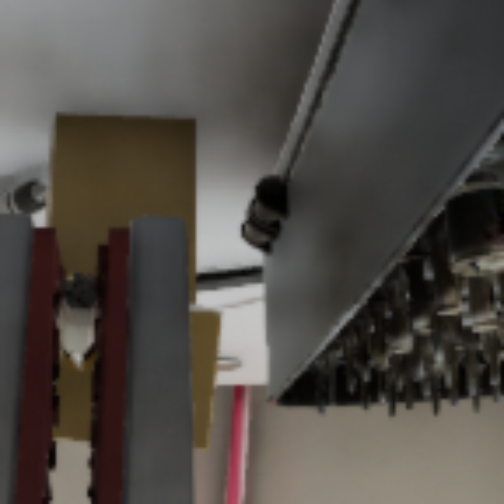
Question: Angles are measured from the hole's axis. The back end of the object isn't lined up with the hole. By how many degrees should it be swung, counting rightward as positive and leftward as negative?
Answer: -2°
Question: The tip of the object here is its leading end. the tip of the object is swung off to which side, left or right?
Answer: left
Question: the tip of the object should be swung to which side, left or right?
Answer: right
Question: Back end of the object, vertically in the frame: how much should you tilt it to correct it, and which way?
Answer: 21°, down
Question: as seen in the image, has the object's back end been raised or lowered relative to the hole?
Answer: it's been raised.
